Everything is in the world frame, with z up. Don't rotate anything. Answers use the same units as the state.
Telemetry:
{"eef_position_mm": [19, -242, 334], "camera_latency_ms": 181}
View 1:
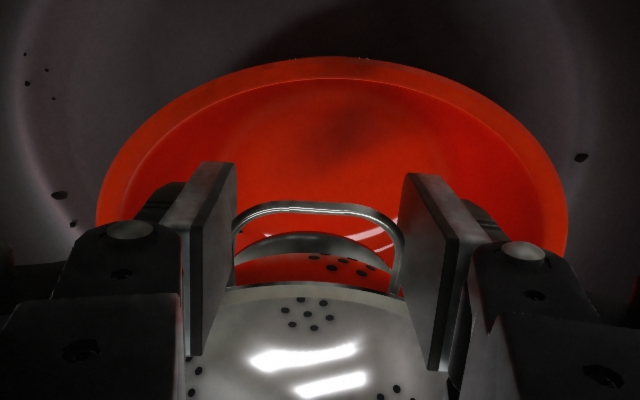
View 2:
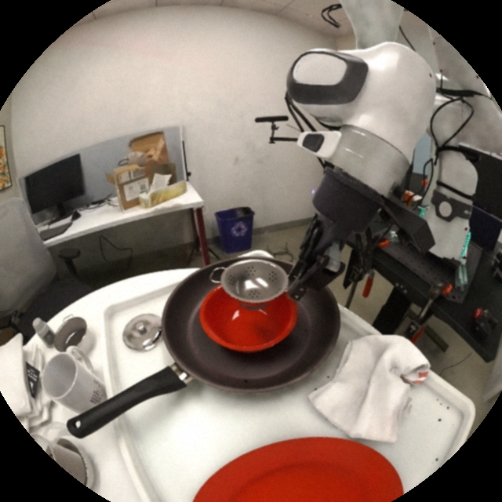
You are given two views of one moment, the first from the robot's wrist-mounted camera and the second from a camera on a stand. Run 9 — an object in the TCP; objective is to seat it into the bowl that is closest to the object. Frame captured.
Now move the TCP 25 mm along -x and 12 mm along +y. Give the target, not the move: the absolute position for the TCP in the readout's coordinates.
[-6, -230, 334]
